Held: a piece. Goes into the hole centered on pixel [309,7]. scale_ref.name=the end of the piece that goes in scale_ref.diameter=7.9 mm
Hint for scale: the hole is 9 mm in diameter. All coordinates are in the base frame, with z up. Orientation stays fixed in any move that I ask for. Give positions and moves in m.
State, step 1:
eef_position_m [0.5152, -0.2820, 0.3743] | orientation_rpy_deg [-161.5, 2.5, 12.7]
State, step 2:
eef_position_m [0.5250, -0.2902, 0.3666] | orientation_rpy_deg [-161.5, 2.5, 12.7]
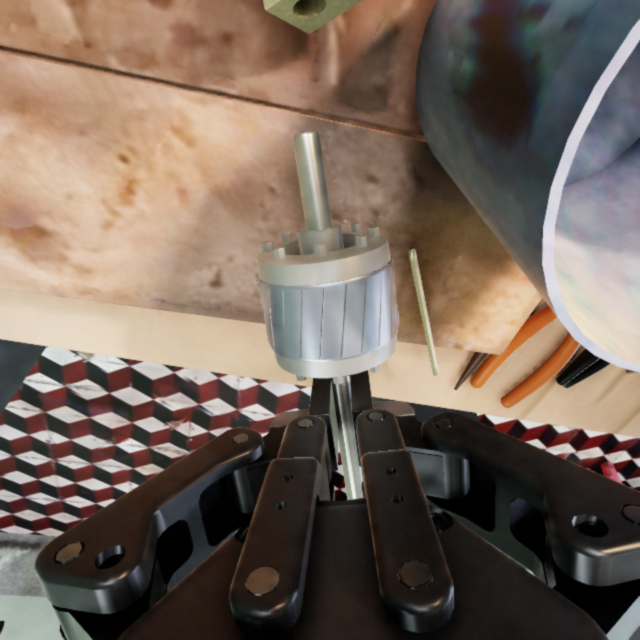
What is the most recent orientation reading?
[-161.5, 2.5, 12.7]

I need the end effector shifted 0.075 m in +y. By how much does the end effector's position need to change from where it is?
[0.0000, 0.0750, 0.0000]

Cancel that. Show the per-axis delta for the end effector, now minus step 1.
[0.0098, -0.0082, -0.0077]
